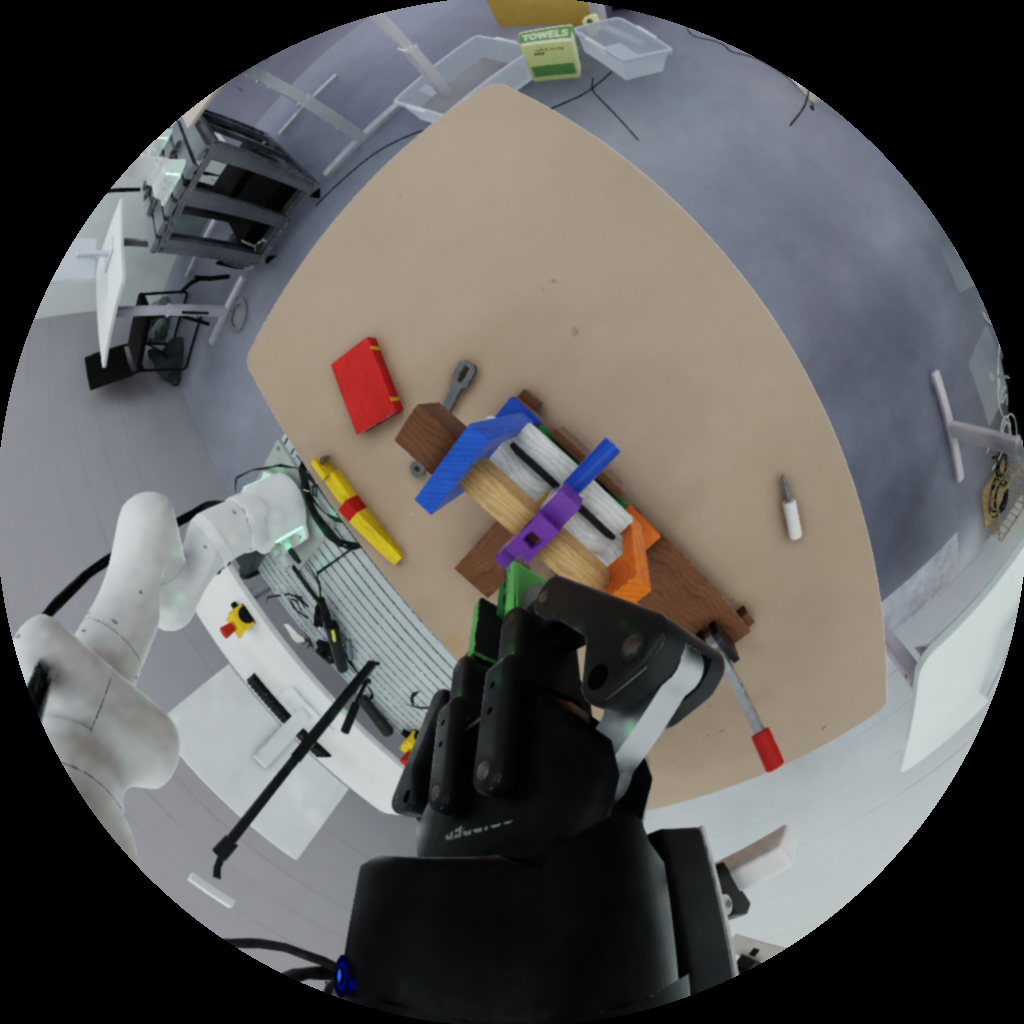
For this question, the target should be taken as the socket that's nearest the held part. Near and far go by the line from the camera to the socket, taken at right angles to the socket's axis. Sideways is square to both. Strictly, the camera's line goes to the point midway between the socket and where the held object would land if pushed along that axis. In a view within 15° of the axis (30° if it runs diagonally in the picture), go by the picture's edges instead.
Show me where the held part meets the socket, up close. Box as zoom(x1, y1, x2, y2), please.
zoom(490, 520, 590, 620)
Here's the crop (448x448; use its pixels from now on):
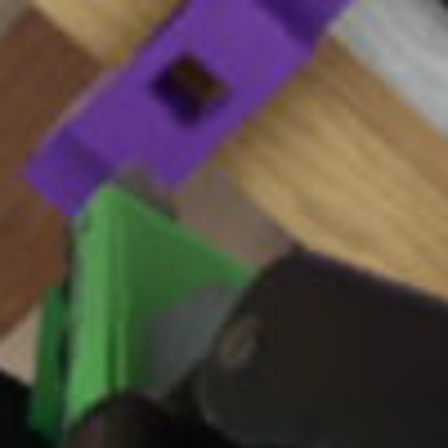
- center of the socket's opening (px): [186, 92]
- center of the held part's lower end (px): [134, 181]
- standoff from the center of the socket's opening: 0.0300 m
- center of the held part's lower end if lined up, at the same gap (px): [134, 182]
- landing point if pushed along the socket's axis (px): [186, 91]

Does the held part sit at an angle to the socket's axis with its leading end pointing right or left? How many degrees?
Can't tell exactly from this view: somewhere between 35° left and 1° right. I'd look again from closer, or from another side.
